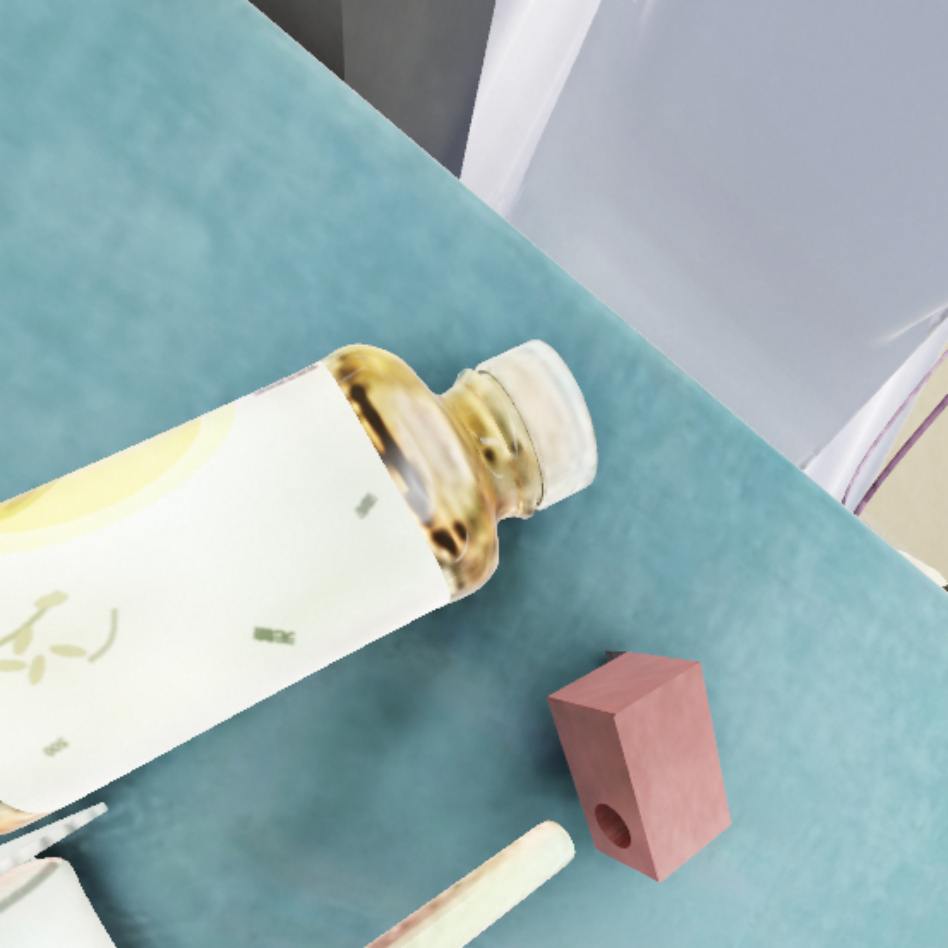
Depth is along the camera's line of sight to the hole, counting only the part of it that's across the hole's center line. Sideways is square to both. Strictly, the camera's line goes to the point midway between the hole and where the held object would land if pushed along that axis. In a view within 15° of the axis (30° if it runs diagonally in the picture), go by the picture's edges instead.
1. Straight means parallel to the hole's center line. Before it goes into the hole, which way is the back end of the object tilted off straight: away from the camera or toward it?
The back end is tilted 6° toward the camera.
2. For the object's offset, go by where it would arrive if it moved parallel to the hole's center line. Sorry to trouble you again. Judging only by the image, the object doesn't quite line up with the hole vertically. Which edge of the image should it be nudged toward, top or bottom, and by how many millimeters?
Bottom, 6.5 mm
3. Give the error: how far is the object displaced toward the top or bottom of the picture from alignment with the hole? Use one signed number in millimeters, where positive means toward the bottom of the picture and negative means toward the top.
-6.5 mm
